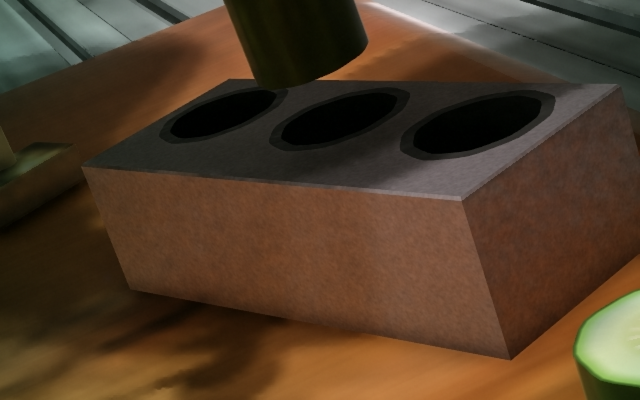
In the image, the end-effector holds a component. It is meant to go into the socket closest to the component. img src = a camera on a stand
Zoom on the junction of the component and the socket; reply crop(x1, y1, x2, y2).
crop(240, 0, 470, 230)
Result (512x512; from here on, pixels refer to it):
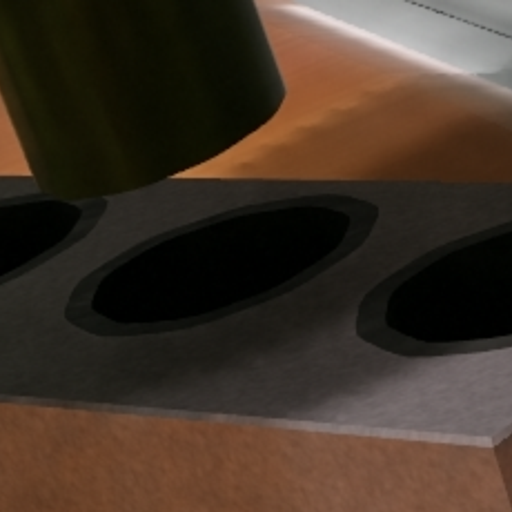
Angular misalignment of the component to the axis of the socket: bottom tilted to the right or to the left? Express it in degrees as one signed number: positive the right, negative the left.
+2
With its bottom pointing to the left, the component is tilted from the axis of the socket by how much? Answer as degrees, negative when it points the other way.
-2
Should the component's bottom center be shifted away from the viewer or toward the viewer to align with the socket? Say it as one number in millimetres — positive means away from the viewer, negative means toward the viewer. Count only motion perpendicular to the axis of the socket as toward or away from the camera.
-2.8
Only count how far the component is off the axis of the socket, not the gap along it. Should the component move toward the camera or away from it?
toward
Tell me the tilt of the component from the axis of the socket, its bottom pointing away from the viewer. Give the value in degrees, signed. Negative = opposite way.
+1
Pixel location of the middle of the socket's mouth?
(218, 263)
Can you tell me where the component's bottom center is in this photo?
(159, 138)
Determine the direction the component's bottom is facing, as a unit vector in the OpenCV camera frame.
[0.34, 0.86, 0.37]
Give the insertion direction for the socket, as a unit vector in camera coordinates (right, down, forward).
[0.31, 0.89, 0.35]
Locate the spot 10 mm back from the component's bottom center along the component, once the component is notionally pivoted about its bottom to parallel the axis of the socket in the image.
(129, 47)
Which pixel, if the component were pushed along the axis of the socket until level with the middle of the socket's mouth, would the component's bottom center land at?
(200, 260)
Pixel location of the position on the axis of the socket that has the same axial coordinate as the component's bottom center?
(177, 139)
